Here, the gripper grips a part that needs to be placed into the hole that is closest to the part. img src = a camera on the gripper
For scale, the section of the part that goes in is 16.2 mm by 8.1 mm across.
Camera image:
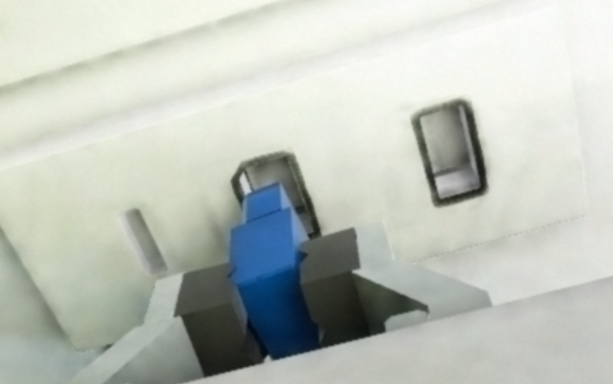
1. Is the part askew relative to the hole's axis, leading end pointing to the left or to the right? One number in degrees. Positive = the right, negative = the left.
1
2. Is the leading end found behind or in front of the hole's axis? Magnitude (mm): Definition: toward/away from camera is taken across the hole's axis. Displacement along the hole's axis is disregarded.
In front, 4.8 mm
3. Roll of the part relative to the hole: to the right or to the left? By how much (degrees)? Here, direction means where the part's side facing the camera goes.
Left, 6°
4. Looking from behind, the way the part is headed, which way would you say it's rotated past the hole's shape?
Counterclockwise.
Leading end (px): (276, 222)
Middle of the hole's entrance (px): (275, 203)
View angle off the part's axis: 35°
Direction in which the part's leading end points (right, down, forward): [-0.05, -0.53, 0.85]
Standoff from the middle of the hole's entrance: 13.5 mm
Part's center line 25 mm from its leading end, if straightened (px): (283, 310)
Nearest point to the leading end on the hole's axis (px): (278, 242)
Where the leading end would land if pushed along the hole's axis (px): (274, 183)
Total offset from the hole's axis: 4.8 mm
